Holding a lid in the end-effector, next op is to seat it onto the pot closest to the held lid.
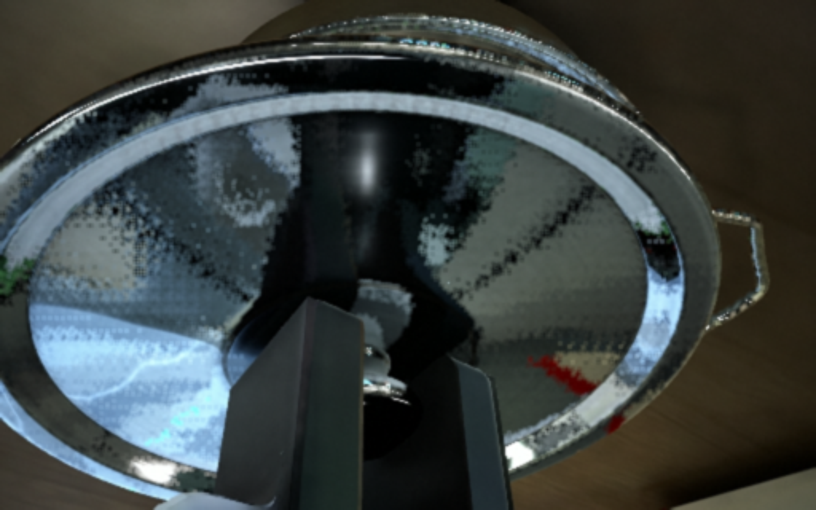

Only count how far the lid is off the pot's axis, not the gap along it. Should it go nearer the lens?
No
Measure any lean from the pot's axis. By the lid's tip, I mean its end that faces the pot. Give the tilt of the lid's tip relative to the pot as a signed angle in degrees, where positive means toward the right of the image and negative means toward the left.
-4°
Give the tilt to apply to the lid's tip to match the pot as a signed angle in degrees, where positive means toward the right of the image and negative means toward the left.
+4°
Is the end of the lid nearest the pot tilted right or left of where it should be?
left
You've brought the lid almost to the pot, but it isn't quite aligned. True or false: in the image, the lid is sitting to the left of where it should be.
True
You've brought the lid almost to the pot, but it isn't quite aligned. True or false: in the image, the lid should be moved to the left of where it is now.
False
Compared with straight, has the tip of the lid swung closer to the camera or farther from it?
closer
